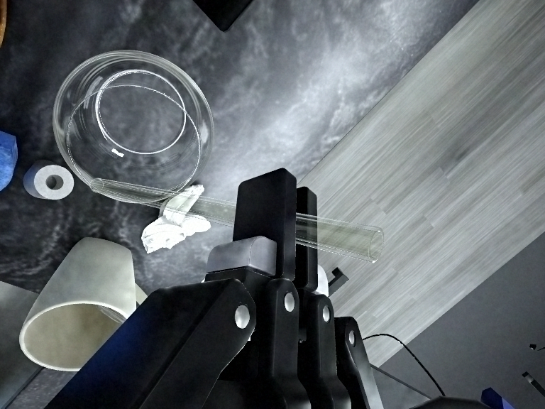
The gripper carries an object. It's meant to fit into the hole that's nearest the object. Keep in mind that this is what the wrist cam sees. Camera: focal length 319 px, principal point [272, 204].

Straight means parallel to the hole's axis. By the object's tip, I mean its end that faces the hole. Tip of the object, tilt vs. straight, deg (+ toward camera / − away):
-2.9°
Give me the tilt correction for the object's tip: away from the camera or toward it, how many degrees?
Toward the camera, 2.9°
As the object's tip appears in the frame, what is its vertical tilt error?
Tip tilted up
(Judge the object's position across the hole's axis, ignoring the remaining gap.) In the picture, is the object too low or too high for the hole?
It's too low in the picture.
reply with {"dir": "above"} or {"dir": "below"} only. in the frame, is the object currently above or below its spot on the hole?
{"dir": "below"}
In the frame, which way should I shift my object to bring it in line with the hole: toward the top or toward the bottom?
top
